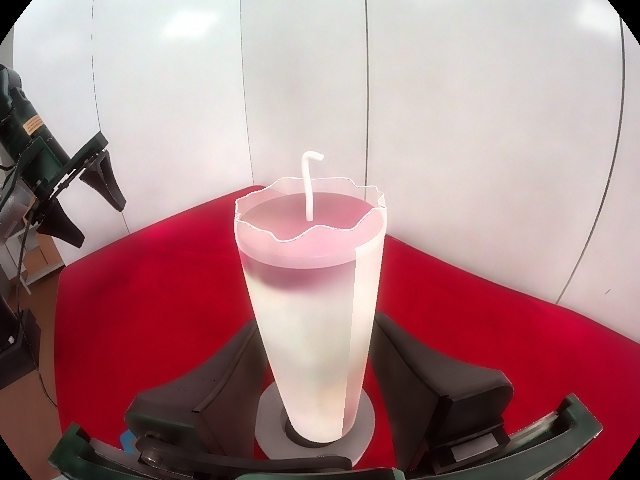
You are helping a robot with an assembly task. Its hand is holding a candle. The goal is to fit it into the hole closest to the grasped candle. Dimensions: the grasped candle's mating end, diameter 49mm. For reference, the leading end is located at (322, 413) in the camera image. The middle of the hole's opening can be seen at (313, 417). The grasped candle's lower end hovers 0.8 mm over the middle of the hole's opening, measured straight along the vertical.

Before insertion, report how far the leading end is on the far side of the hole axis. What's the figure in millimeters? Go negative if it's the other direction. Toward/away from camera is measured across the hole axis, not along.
+2.5
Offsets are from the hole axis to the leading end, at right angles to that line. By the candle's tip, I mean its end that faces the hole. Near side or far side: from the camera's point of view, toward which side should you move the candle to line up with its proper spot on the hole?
Near side
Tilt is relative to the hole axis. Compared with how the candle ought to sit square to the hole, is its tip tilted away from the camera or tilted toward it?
Toward it
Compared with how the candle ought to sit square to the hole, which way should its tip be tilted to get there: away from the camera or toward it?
Away from the camera
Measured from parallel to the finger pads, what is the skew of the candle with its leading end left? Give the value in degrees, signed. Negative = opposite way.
0
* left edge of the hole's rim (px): (279, 419)
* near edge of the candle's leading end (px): (326, 443)
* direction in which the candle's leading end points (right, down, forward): [0.03, 0.87, 0.50]
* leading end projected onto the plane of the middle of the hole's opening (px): (322, 413)
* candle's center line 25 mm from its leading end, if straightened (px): (321, 401)
